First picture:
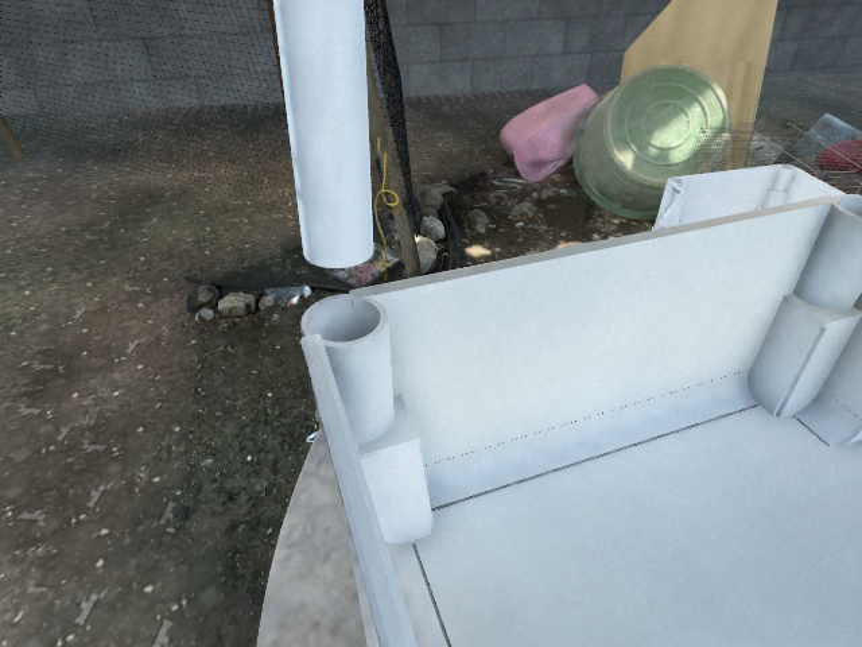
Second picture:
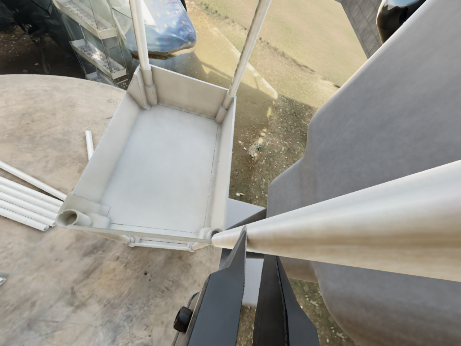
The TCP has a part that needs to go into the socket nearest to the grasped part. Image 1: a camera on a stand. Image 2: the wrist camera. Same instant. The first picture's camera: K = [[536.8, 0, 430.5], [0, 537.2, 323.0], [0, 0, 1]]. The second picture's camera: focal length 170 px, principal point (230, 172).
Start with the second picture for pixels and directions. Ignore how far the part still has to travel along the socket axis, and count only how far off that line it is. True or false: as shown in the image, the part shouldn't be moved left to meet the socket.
True
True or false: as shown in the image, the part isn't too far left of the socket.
False
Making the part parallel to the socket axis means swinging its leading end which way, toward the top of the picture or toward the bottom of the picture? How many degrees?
4° down
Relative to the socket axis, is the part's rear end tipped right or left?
Left
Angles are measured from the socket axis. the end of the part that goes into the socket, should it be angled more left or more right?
left
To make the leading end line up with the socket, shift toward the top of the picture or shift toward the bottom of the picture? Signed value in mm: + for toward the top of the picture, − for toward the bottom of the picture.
+6.2
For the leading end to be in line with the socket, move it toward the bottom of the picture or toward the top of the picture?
Up
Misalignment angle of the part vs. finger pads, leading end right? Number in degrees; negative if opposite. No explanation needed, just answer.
0
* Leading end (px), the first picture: (339, 252)
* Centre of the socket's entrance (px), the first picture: (344, 318)
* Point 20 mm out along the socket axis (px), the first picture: (333, 234)
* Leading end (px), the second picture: (217, 240)
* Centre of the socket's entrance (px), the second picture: (217, 235)
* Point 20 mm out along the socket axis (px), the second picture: (221, 233)
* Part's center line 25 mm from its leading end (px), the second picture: (222, 239)
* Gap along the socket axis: 12.1 mm
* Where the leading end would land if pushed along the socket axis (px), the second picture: (215, 240)
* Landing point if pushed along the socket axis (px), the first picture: (344, 300)
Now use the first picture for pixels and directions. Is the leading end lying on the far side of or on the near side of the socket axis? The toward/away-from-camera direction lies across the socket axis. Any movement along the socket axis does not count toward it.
Far side
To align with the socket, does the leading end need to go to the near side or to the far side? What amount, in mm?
6.5 mm to the near side
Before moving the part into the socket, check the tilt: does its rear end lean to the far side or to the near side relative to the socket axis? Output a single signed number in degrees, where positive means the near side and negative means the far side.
-5
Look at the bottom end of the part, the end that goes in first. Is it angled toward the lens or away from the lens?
toward
